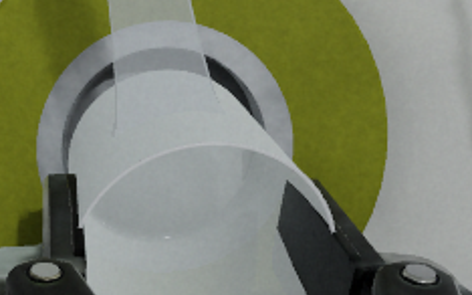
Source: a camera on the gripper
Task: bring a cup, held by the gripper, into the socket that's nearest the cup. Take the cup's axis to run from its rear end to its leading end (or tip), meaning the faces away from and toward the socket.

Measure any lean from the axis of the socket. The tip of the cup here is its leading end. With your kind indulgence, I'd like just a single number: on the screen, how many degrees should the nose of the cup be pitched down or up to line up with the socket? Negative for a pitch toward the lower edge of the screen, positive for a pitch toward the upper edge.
-12.7°

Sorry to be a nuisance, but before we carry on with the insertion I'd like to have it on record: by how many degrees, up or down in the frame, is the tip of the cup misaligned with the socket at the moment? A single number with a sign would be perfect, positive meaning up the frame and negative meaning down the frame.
+12.7°

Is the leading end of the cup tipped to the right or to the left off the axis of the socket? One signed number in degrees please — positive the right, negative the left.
-5.2

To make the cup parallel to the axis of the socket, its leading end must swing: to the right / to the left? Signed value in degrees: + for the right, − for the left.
5.2

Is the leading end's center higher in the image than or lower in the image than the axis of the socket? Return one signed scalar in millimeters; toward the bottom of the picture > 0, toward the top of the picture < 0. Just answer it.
0

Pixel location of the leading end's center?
(161, 158)

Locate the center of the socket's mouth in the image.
(163, 150)

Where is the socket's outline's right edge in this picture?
(266, 152)

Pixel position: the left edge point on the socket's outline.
(61, 149)

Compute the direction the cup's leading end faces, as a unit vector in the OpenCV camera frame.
[-0.01, -0.43, 0.90]

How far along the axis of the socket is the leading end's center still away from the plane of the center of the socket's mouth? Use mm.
Hard to tell from nearly end-on: about 0 to 20 mm. A side view would help.

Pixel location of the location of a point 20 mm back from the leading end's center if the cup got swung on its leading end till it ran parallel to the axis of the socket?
(167, 175)

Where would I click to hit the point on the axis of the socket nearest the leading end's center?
(165, 156)
